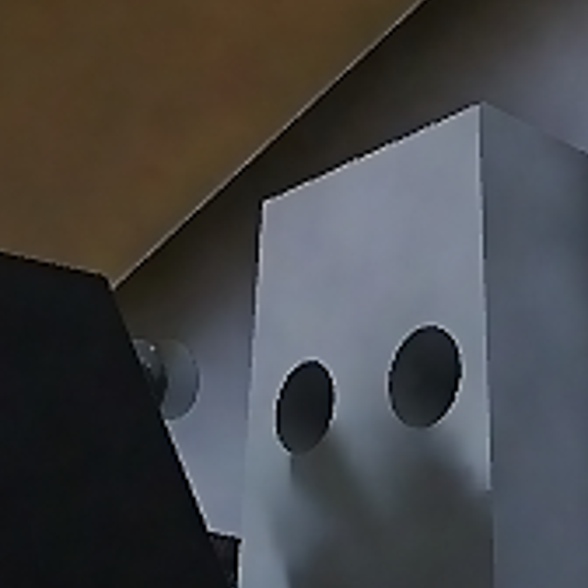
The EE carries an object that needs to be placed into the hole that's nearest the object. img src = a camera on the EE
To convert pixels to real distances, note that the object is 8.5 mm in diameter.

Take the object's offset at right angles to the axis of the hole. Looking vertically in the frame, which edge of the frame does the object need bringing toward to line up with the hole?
The top edge

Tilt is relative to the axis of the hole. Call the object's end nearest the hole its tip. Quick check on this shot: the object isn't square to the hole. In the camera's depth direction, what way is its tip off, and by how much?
Away from the camera, 15°

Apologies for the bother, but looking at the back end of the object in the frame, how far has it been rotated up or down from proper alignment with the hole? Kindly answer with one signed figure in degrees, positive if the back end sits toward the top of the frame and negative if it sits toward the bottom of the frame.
-12°

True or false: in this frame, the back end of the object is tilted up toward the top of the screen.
False

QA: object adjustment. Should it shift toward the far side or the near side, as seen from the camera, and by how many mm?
Near side, 3.9 mm

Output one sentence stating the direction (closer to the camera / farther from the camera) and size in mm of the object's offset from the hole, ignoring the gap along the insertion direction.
The object is 3.9 mm farther from the camera.
